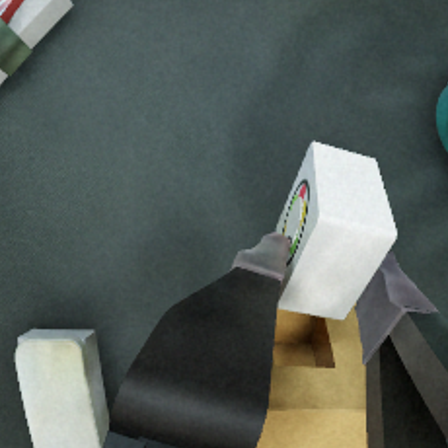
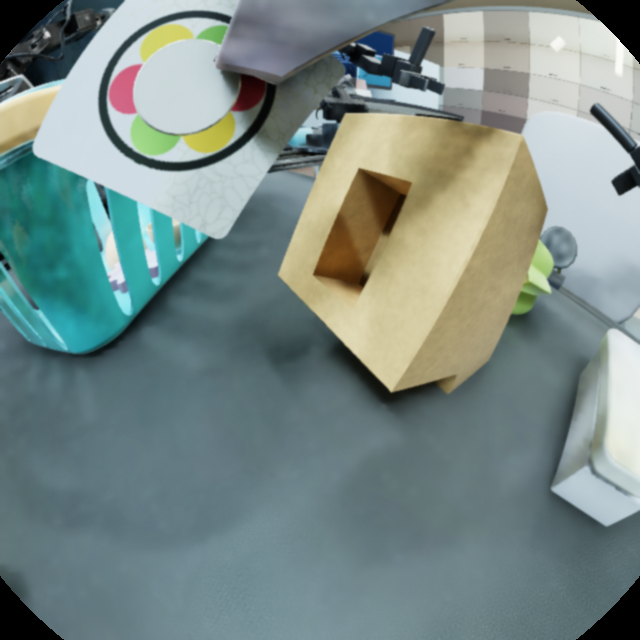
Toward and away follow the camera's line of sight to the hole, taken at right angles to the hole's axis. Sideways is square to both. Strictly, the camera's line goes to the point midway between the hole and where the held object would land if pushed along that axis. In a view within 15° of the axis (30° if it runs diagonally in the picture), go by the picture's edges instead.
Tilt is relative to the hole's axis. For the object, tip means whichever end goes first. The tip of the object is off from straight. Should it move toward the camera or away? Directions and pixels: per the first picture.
toward
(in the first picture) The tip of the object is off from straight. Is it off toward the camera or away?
away
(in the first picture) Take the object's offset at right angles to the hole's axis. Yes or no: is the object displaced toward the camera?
Yes
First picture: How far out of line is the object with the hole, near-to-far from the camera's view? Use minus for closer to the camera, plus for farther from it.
-12 mm
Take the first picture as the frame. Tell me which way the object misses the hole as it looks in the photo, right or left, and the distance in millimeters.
Left, 3 millimeters
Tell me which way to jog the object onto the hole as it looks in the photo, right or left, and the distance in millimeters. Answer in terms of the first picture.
Right, 3 millimeters
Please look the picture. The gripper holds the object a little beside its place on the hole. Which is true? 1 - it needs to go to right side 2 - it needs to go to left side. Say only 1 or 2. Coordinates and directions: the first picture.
1
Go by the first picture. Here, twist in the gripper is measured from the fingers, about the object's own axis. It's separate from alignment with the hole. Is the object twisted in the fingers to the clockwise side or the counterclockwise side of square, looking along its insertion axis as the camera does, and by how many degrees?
the counterclockwise side, 5.0 degrees
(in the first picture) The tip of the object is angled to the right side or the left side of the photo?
It is angled to the left side.
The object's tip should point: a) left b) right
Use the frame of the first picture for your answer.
b
